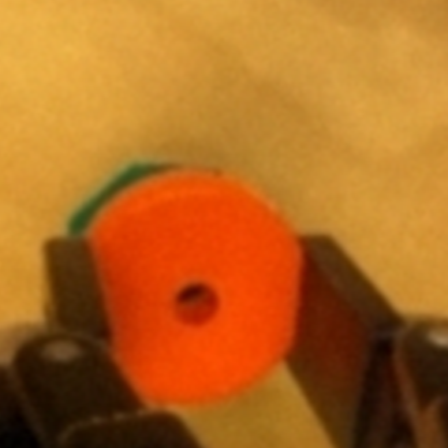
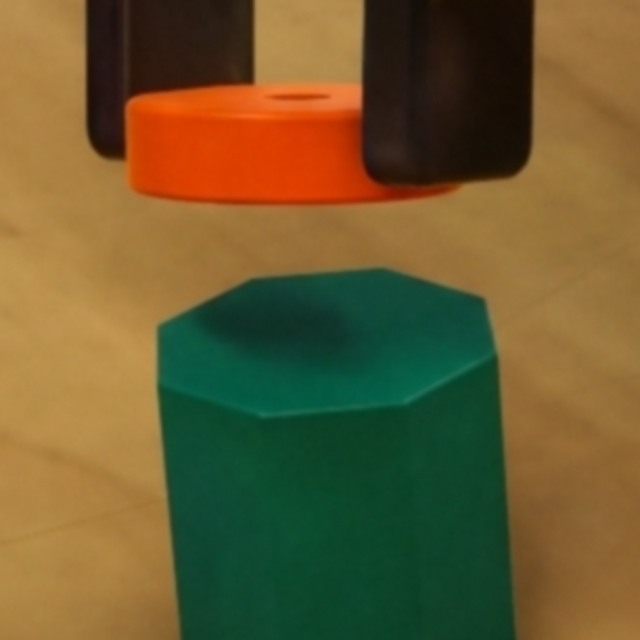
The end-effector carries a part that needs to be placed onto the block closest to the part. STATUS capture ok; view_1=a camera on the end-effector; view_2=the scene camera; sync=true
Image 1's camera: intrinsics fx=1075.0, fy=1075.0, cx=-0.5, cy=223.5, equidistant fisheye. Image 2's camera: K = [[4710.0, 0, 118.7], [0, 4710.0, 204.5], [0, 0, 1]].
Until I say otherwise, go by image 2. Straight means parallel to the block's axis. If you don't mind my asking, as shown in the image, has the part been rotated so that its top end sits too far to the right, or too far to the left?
Its top end sits 4° too far to the right.
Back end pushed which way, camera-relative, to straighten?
Toward the camera.
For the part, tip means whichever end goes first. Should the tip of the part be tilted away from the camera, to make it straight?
Yes
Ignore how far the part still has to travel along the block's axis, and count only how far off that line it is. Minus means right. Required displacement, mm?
-1.8 mm
